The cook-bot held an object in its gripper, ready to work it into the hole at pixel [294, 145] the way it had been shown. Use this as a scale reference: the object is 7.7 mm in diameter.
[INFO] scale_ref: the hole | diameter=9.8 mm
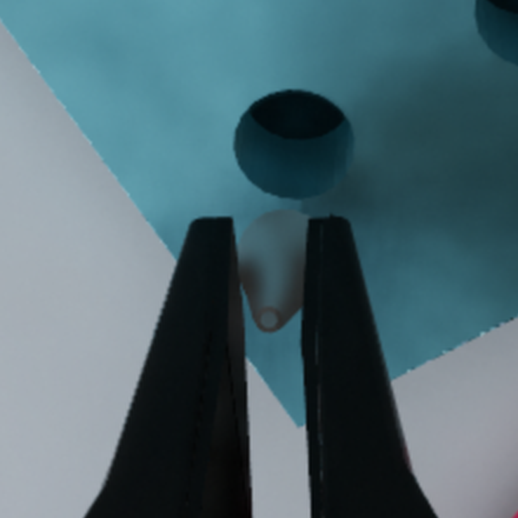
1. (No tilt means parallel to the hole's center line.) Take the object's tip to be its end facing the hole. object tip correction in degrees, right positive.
-2.5
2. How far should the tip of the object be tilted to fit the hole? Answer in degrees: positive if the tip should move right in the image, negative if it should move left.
-2.5°
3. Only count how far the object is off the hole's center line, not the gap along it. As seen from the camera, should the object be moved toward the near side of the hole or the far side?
near
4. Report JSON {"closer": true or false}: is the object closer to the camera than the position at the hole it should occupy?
{"closer": false}
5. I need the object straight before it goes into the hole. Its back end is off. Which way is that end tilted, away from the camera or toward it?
Toward the camera.
